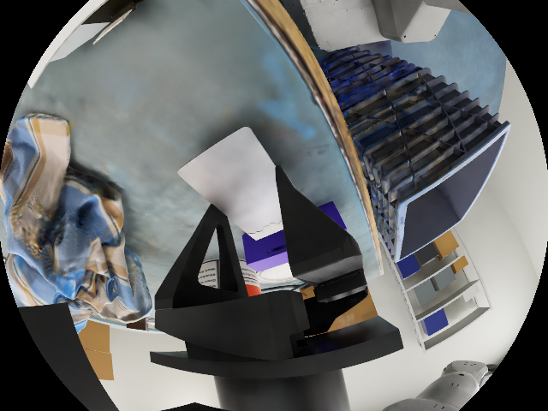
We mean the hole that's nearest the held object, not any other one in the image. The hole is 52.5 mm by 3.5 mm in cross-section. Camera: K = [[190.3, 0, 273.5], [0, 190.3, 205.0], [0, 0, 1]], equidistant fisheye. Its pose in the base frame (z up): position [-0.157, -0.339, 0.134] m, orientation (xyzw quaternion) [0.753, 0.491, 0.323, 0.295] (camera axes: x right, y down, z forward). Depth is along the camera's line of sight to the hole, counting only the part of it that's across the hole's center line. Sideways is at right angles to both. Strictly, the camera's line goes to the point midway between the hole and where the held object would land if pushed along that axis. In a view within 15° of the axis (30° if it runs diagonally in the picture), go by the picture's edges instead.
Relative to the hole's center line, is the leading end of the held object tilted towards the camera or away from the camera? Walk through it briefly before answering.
Leading end at (280,229)
50 mm back along its center line: (249,195)
If it were straight, that would be at (259,194)
The difference has a component of 5.0 px away from the camera
At about 1.08 px/mm, that's 5.0 / 1.08 = 4.6 mm
Its back end leans asin(4.6 / 50) = 5° that way, so its leading end points towards the camera
=> Towards

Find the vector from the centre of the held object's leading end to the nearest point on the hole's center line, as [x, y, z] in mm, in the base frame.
[0.0, 0.5, -0.4]

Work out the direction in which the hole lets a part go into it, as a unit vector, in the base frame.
[1.00, 0.00, 0.00]

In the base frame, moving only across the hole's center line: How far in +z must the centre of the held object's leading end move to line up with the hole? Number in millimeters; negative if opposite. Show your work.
Move right ≈ 0.6 mm, along [0.00, 0.97, -0.25]
Move away from the camera ≈ 0.2 mm, along [0.00, -0.25, -0.97]
z: 0.6 × -0.25 + 0.2 × -0.97 = -0.3 mm
=> -0.3

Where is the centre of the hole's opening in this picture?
(290,244)

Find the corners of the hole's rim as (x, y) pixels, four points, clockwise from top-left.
(266,251), (314,233), (315,236), (267,254)

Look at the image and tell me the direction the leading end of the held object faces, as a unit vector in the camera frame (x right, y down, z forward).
[0.44, 0.54, 0.71]

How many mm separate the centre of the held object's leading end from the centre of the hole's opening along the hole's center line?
34.4 mm

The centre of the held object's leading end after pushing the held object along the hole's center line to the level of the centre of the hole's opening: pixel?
(290,244)
